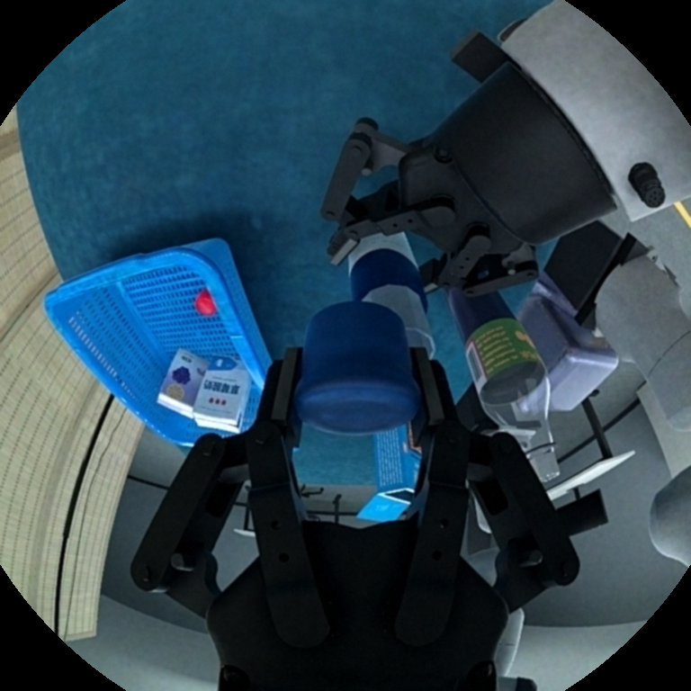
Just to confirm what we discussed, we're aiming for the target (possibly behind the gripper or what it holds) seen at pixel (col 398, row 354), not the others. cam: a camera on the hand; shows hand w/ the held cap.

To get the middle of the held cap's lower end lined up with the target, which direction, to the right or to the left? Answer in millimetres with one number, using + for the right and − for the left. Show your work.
Leading end at x=355, y=337, target at x=398, y=354
Gap along the axis ≈ 5.8 mm
Pushed straight on, it lands at x=355, y=328
Its miss has a component of 39.6 px to the left
Scale that way ≈ 2.04 px/mm
Offset = 39.6 / 2.04 = 19.4 mm
=> 19.4

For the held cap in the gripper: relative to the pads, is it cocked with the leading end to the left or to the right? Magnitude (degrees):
0°

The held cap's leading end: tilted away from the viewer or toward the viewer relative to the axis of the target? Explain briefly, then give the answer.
If it were straight, the held cap would be seen about 45° from end-on
It's seen about 51° from end-on
Its back end leans 51 - 45 = 6° away from the viewer, so its leading end points toward the viewer
=> toward

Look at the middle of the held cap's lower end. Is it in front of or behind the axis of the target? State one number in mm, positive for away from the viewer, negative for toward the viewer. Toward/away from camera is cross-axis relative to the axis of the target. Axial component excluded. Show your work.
Leading end at x=355, y=337, target at x=398, y=354
Gap along the axis ≈ 5.8 mm
Pushed straight on, it lands at x=355, y=328
Its miss has a component of 30.5 px toward the viewer
Scale that way ≈ 1.41 px/mm
Offset = 30.5 / 1.41 = 21.6 mm
=> -21.6

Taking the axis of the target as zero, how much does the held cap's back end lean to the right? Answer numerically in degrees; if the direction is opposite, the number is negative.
-1

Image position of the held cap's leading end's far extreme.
x=361, y=364

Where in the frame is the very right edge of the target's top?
x=435, y=350

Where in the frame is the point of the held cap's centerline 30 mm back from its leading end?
x=357, y=397

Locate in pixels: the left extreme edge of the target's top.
x=360, y=358

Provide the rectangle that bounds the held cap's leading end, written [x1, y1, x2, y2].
[305, 300, 406, 365]

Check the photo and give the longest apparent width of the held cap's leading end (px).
101 px

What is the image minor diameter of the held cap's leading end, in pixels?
64 px

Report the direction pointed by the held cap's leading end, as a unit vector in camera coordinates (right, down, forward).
[0.00, -0.80, 0.61]

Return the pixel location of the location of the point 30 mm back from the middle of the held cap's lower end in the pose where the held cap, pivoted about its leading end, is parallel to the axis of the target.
x=357, y=393
